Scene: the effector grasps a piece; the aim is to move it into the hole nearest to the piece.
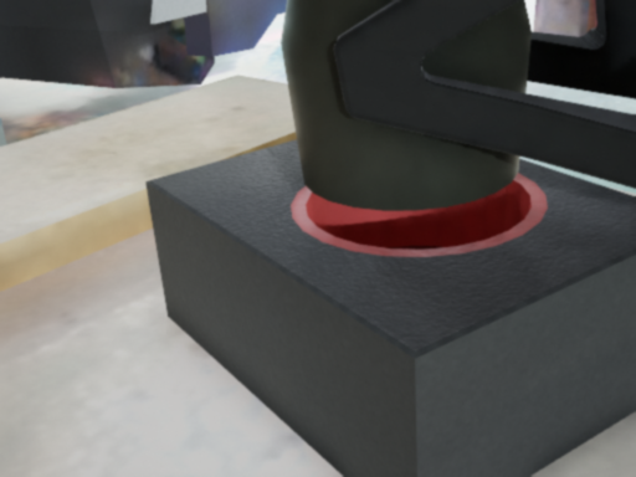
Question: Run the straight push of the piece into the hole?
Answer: Not yet. Move the piece 2 mm right and 4 mm away from the camera. Then push it straight in.
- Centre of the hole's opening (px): (416, 200)
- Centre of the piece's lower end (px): (408, 168)
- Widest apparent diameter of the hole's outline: 226 px
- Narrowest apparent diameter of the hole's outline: 88 px
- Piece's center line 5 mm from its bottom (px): (408, 147)
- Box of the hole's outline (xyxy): [305, 161, 531, 249]
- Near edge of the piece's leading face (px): (409, 211)
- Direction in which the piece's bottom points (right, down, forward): [0.08, 0.90, 0.42]
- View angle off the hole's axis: 67°
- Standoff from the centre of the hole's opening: 9 mm
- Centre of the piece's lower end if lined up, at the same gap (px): (416, 162)
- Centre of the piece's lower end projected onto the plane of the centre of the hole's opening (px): (409, 206)
